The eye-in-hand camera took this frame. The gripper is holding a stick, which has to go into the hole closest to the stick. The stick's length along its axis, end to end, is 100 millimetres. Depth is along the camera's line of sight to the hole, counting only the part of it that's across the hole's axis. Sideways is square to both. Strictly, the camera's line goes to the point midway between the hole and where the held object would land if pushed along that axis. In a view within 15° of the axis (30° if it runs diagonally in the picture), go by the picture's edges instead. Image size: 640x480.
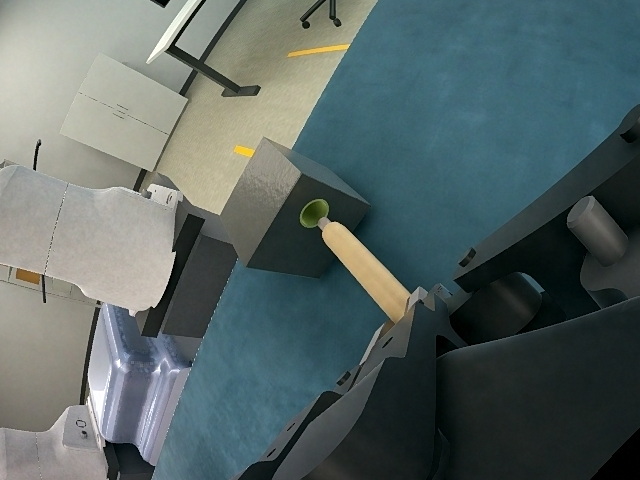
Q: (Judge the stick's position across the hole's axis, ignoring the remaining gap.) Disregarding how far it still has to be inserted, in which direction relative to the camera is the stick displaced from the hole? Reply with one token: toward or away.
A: toward
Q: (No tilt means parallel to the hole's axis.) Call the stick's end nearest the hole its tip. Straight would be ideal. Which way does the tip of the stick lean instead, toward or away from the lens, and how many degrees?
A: Toward the lens, 3.8°
